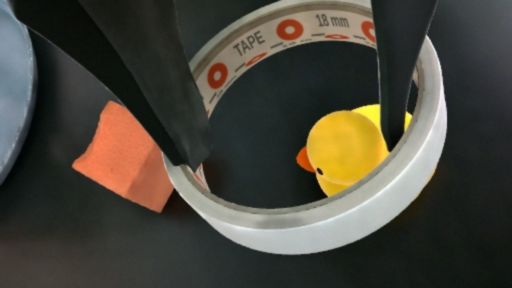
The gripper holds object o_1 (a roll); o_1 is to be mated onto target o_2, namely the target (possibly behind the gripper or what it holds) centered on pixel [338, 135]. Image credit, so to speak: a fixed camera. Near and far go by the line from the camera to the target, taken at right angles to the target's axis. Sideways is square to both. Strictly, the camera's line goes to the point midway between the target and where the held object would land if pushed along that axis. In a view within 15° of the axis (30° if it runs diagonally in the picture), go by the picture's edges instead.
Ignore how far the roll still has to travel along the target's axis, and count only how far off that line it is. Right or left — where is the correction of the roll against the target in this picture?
Right

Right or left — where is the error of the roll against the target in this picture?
Left

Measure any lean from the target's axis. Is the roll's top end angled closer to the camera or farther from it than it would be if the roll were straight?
It's angled farther from the camera.

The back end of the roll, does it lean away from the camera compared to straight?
Yes
